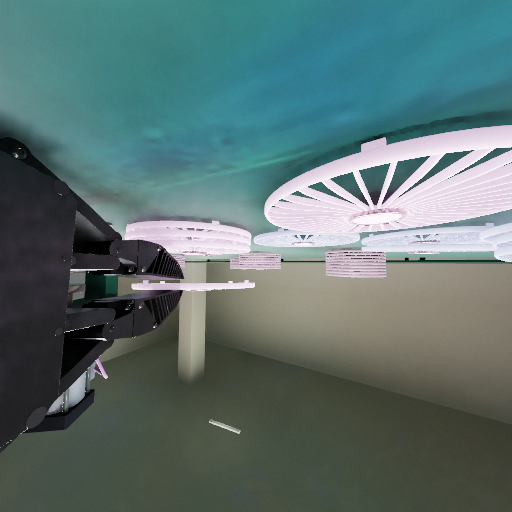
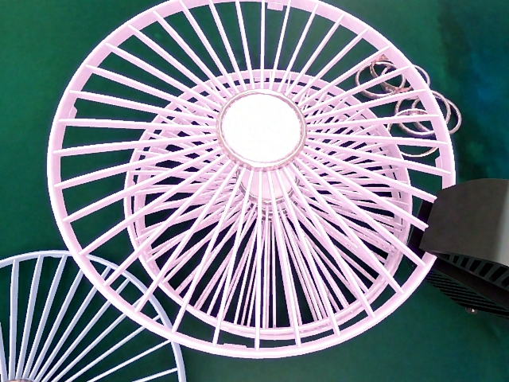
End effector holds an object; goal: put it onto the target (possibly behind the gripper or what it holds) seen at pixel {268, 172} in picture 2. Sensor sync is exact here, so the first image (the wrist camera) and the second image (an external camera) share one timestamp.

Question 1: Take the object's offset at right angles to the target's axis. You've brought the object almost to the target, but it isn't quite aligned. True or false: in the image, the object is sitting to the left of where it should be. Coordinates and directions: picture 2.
True
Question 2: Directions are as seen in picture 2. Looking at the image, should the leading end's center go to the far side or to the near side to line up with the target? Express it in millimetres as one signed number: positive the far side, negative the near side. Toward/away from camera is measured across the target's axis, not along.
+4.6
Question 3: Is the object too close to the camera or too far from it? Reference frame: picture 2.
Too close
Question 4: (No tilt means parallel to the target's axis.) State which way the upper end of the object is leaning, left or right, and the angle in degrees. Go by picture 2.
Right, 4 degrees
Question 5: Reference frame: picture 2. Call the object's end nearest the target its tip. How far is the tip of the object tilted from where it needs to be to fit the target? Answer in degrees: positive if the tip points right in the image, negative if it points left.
-4°
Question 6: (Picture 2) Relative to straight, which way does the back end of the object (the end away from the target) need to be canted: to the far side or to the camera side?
Far side
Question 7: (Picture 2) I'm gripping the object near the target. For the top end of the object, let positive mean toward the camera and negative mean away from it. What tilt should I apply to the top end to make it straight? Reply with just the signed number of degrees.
-3
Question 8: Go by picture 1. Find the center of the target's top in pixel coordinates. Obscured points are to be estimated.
(194, 254)
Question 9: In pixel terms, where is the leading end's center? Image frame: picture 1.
(198, 280)
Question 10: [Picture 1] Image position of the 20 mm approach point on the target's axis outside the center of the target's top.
(193, 270)
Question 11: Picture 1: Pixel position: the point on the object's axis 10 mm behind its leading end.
(198, 288)
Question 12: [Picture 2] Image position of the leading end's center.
(259, 143)
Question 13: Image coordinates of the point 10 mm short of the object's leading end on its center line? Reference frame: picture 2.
(261, 129)
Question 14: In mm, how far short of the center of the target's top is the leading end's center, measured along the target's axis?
33.2 mm
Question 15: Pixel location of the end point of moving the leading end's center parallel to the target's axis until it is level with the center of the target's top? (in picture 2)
(257, 180)
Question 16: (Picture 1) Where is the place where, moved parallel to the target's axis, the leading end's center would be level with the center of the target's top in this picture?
(199, 254)
